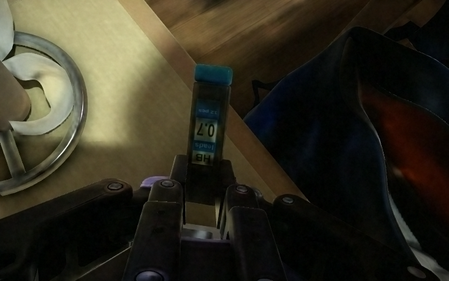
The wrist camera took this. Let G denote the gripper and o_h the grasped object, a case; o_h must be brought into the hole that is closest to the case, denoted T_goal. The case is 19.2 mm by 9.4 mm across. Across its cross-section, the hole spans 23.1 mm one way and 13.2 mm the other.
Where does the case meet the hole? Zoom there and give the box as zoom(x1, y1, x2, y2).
zoom(60, 30, 290, 260)
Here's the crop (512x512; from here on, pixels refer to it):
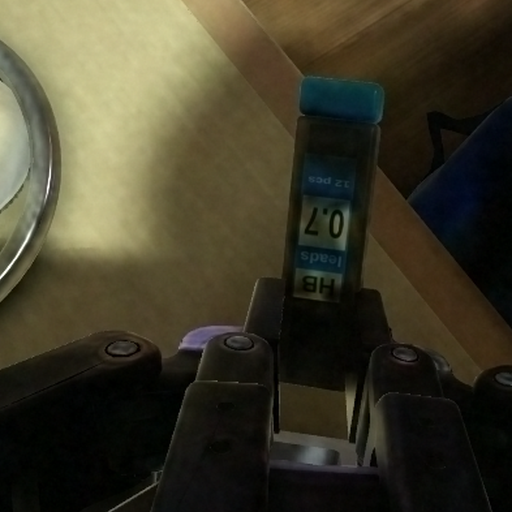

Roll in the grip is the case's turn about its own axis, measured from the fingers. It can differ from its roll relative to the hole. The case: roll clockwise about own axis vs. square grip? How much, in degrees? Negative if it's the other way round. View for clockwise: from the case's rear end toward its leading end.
12

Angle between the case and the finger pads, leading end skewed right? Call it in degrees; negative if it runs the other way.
0

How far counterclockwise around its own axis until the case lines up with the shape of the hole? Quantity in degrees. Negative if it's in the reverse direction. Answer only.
13

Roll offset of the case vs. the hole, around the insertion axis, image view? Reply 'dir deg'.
cw 13

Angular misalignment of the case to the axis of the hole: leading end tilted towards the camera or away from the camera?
away

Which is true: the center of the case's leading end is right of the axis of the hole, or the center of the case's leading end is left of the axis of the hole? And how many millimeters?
0 mm
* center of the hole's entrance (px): (296, 455)
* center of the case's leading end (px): (312, 382)
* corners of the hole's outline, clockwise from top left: (253, 438), (339, 450), (342, 474), (249, 461)
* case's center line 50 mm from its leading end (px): (333, 184)
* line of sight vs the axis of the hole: 65°
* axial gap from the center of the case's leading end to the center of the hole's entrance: 20 mm
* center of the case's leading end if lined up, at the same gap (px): (310, 382)
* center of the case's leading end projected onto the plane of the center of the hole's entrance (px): (298, 455)
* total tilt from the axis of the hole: 5°
